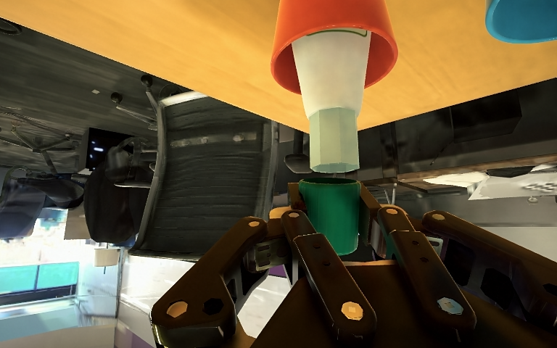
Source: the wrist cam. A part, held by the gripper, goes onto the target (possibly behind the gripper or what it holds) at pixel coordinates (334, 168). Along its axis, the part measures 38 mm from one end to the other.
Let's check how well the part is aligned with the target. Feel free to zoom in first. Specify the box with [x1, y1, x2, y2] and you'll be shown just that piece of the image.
[250, 140, 390, 280]
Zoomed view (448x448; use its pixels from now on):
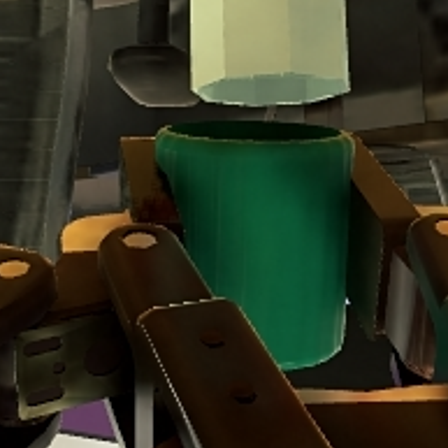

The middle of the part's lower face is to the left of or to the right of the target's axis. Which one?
left

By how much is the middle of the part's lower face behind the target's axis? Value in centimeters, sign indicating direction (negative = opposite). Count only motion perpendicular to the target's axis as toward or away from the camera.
-0.60

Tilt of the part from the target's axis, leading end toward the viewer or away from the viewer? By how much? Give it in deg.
toward, 16°

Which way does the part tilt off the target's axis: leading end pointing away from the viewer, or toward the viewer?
toward

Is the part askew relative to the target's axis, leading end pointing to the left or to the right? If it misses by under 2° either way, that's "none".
right

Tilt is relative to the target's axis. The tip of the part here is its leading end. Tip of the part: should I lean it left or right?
Left.
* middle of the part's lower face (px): (252, 129)
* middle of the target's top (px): (270, 91)
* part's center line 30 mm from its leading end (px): (249, 294)
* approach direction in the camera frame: [0.00, -0.98, 0.19]
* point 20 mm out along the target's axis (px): (275, 199)
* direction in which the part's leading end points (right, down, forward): [0.00, -1.00, -0.10]
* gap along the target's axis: 0.81 cm
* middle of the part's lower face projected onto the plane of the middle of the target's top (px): (251, 85)
